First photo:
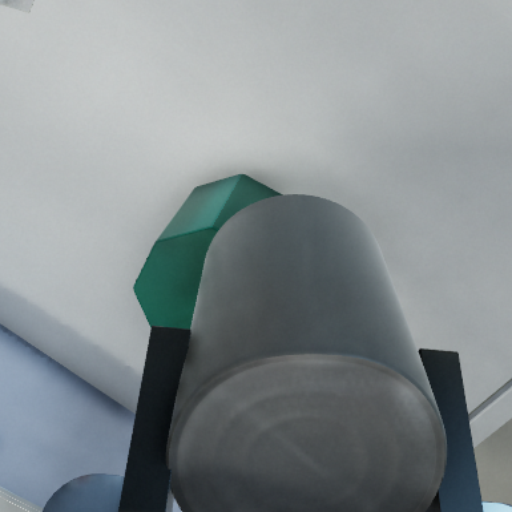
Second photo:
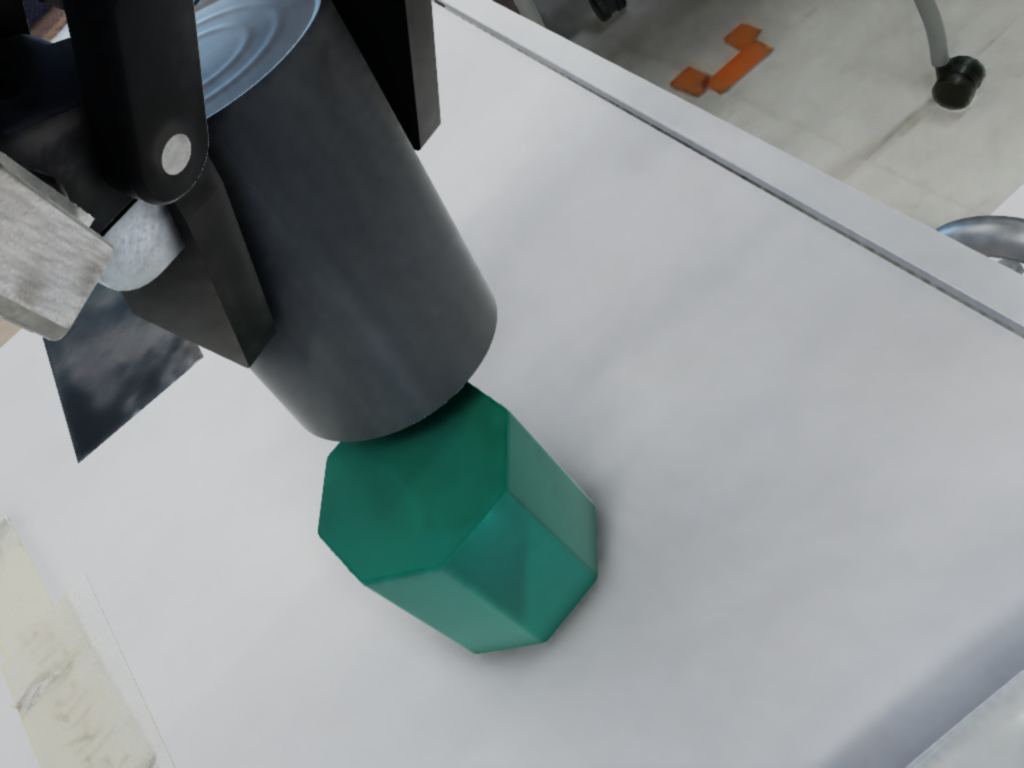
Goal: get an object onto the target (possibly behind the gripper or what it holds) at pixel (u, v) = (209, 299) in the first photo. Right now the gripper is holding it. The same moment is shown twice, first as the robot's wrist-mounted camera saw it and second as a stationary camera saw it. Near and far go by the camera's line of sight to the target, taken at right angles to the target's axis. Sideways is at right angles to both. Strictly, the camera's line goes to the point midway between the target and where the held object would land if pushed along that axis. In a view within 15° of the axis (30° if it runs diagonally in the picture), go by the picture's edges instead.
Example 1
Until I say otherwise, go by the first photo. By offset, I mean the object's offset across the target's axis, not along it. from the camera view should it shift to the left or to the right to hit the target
to the left
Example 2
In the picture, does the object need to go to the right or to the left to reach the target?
It needs to go to the left.
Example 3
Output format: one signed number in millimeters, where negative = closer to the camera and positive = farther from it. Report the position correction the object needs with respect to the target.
16.9
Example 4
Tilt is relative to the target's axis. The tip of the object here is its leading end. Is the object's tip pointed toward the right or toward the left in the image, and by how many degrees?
Toward the left, 8°
